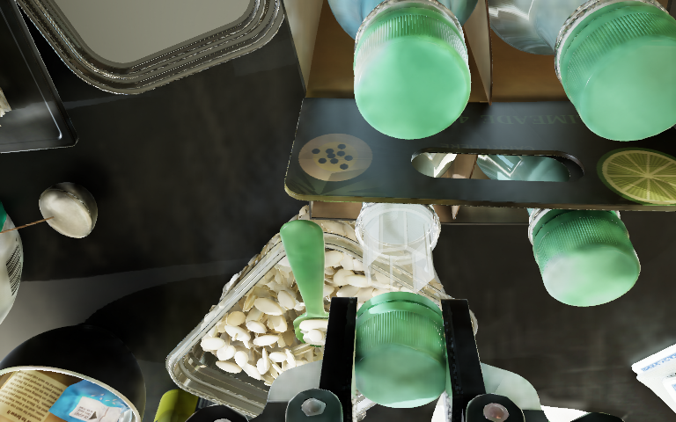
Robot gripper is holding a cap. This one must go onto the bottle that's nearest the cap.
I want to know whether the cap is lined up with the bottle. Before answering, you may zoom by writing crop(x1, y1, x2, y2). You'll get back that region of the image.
crop(250, 170, 490, 410)
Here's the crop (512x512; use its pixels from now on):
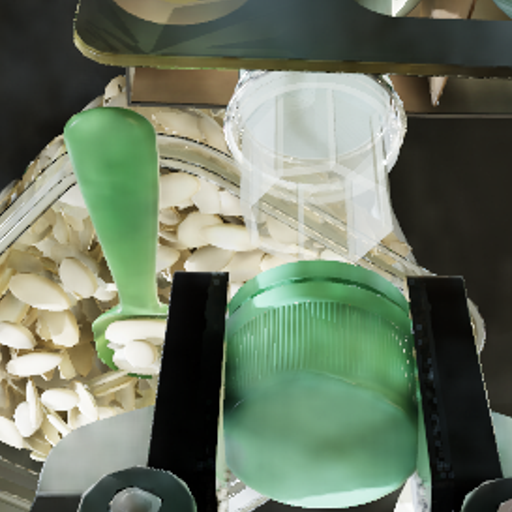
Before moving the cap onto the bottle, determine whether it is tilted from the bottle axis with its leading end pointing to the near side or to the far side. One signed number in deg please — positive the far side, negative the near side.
5
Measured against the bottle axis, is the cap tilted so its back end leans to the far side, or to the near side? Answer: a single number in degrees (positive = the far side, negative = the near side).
-5
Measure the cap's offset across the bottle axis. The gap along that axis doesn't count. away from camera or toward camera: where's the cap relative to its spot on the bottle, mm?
away from camera, 7.1 mm
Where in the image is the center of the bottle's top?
(316, 217)
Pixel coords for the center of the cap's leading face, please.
(318, 327)
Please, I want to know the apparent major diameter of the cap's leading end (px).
192 px
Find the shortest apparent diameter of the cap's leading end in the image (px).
132 px
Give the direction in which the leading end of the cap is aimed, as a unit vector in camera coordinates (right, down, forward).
[0.07, -0.59, 0.81]
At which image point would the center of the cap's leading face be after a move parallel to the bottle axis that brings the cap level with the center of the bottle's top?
(316, 252)
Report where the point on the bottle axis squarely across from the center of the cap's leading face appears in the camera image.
(318, 292)
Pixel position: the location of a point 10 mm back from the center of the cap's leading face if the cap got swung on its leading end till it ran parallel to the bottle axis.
(320, 392)
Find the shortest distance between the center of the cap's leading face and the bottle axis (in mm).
7.1 mm
